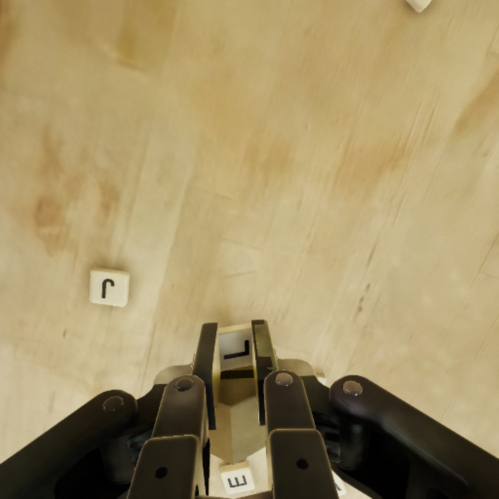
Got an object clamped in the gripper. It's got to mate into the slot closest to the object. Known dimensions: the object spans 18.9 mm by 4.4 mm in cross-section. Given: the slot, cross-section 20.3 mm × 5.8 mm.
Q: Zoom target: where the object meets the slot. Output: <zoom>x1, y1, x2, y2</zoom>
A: <zoom>200, 310, 300, 410</zoom>
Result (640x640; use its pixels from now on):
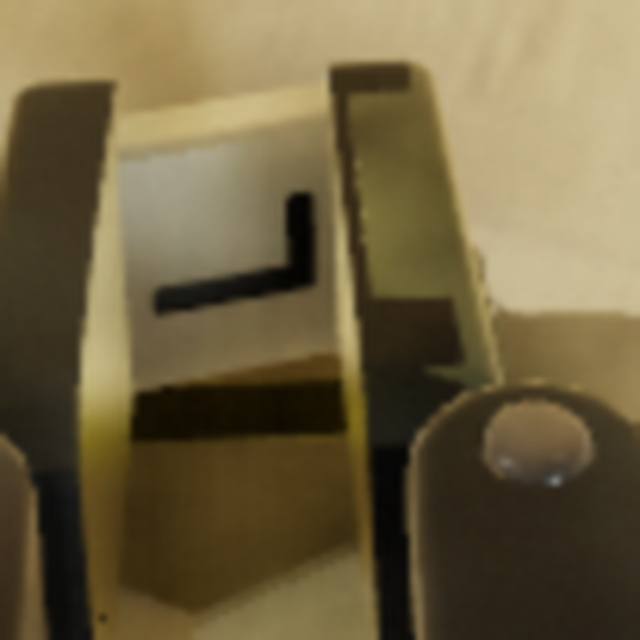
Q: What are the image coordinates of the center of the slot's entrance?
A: (204, 412)
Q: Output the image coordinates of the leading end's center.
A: (237, 357)
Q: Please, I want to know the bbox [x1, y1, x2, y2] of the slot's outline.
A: [51, 379, 354, 446]
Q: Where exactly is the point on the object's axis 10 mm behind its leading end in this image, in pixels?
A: (230, 230)
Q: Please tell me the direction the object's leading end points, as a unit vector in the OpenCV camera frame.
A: [0.04, 0.97, 0.25]
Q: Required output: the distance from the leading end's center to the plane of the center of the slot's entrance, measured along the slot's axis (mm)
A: 1
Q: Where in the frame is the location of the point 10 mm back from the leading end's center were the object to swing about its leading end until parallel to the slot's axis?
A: (231, 230)
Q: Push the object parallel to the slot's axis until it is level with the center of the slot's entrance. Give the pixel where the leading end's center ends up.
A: (238, 375)
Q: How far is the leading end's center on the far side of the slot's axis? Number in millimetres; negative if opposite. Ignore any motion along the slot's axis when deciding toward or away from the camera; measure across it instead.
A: 4
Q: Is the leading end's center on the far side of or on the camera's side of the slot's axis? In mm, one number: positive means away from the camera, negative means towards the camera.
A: 4
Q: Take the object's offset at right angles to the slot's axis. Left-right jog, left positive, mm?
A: 2 mm
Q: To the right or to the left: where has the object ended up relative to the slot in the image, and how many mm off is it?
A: To the right, 2 mm
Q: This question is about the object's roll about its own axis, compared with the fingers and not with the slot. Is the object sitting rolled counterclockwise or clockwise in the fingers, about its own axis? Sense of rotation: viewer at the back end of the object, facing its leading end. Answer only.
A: Counterclockwise
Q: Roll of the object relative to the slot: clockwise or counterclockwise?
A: Counterclockwise
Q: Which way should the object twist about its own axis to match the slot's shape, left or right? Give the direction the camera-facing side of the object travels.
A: Left
